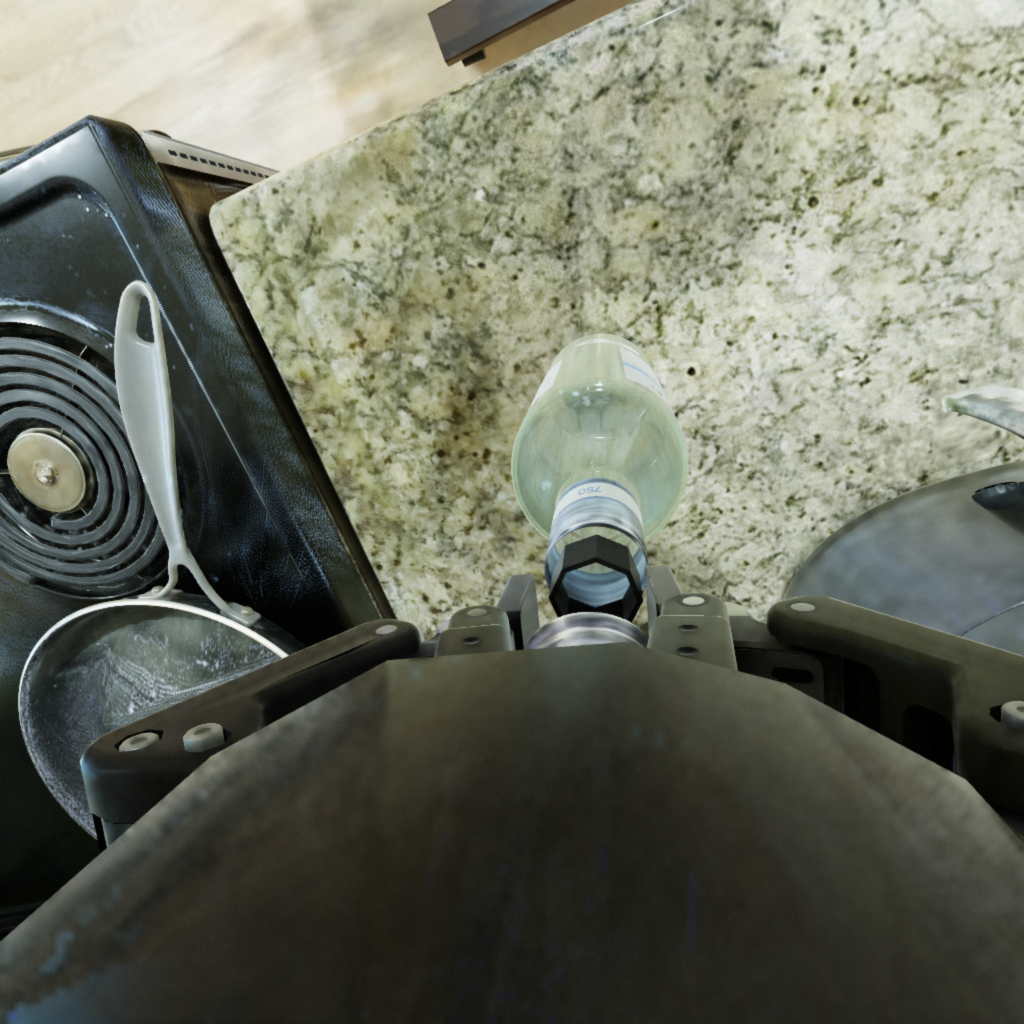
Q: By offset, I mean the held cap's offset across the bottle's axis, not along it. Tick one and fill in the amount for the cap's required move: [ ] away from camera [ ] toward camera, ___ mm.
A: Away from camera, 2 mm
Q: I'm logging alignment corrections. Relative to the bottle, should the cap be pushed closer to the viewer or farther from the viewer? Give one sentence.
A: It should be pushed farther from the viewer.
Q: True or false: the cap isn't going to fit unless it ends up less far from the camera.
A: False
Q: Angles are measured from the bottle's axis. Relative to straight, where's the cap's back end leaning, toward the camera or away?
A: It's leaning away from the camera.
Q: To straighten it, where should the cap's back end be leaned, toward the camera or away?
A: It should be leaned toward the camera.
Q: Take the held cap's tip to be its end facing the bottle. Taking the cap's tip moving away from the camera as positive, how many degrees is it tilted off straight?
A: -8°
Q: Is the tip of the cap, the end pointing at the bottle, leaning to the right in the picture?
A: No
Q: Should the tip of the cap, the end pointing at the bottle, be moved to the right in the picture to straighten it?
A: Yes
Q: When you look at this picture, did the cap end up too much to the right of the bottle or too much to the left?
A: left
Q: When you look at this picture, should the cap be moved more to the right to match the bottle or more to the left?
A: right
